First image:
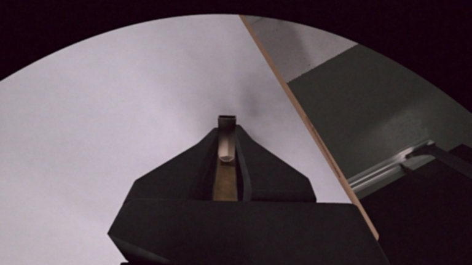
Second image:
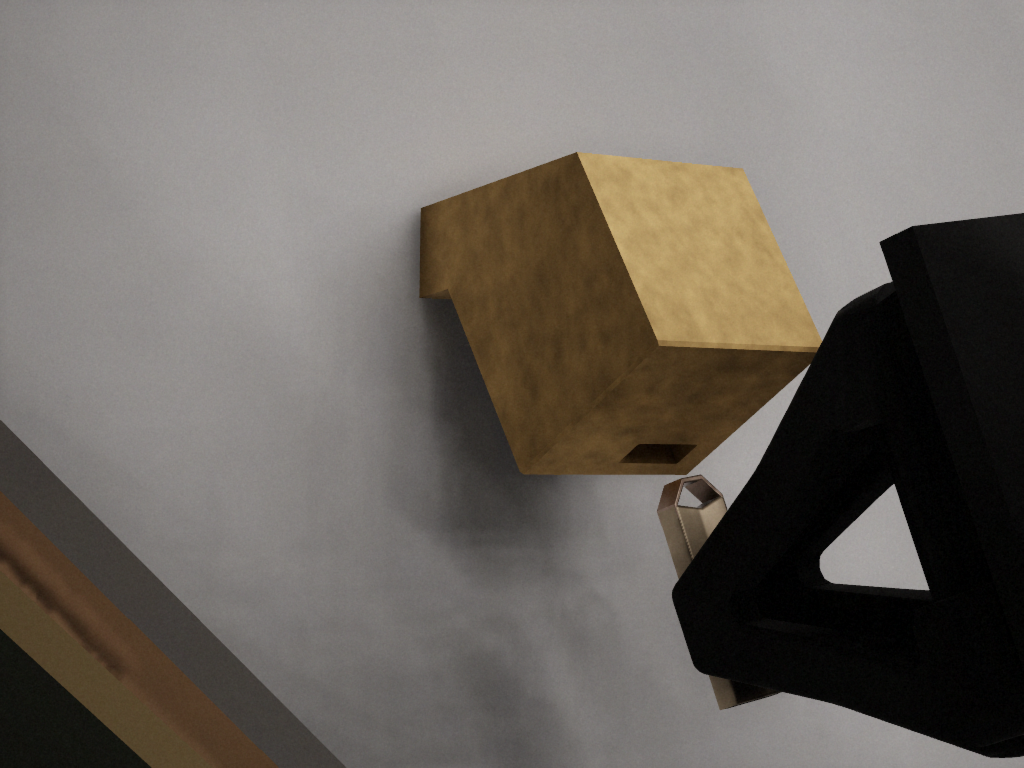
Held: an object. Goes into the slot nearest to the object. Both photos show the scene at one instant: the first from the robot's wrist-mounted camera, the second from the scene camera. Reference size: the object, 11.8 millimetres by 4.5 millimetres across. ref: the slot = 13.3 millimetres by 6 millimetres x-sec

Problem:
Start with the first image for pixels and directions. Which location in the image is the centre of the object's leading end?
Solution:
[226, 159]
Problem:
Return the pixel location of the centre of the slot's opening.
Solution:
[229, 162]
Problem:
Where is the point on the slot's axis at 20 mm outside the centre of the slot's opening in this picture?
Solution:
[233, 148]
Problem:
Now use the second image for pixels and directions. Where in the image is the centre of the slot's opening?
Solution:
[658, 453]
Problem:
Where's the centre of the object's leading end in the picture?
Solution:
[682, 479]
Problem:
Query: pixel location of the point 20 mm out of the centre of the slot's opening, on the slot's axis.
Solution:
[702, 559]
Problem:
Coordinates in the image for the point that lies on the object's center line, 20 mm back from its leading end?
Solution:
[719, 597]
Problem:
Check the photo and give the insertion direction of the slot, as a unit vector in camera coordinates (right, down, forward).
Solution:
[-0.33, -0.84, 0.43]
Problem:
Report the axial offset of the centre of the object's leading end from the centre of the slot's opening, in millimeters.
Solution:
5.2 mm
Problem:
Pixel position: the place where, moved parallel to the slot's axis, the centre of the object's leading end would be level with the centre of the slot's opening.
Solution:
[671, 452]
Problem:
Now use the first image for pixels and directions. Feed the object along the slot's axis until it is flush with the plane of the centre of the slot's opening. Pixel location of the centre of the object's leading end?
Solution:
[225, 162]
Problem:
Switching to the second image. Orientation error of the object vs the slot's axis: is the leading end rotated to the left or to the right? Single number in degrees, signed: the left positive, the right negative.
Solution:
-5
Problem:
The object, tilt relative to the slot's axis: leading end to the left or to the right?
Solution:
Right
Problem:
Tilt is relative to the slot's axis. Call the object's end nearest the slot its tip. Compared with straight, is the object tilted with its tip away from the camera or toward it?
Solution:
It's tilted with its tip toward the camera.
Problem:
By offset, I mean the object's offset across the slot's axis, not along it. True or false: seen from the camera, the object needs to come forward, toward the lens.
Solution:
True
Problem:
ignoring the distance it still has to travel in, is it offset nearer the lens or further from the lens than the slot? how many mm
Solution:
further from the lens, 1.7 mm
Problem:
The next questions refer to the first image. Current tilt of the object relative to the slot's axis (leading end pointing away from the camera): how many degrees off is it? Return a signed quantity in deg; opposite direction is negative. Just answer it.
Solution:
-13
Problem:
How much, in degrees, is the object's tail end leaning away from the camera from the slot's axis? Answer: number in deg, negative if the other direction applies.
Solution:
+13
